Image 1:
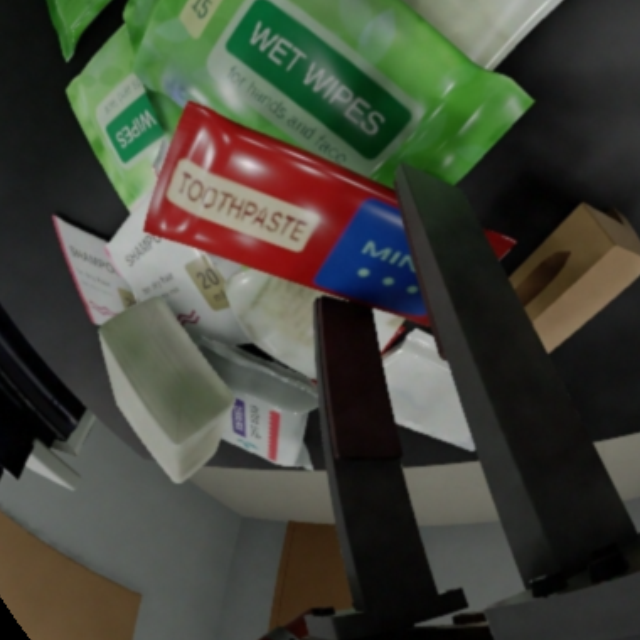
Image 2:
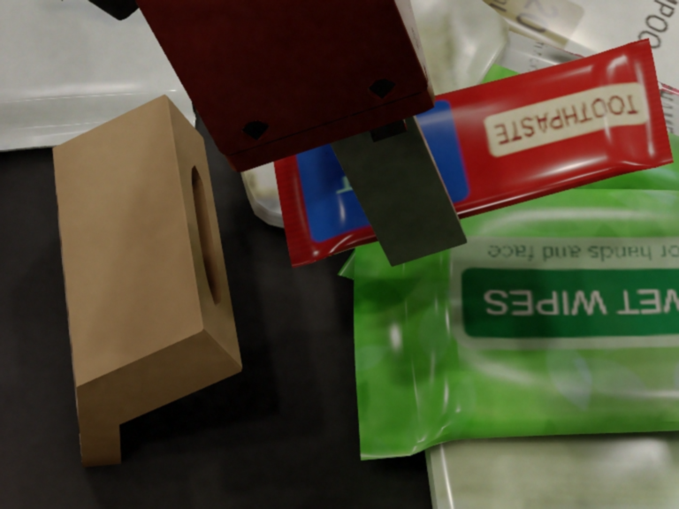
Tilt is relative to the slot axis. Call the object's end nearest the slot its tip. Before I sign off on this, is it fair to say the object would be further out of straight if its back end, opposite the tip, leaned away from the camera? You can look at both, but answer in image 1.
Yes
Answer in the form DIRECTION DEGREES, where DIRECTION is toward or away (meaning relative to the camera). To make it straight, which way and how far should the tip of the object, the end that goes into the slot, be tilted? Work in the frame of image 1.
away 9
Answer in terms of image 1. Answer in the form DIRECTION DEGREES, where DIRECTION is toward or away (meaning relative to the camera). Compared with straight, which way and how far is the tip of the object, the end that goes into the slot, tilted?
toward 9
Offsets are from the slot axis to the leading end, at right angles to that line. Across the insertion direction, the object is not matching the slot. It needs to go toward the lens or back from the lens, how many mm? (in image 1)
Toward the lens, 5.6 mm.
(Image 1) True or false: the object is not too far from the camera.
False
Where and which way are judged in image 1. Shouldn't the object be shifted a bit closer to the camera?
Yes
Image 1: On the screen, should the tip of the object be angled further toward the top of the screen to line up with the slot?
Yes
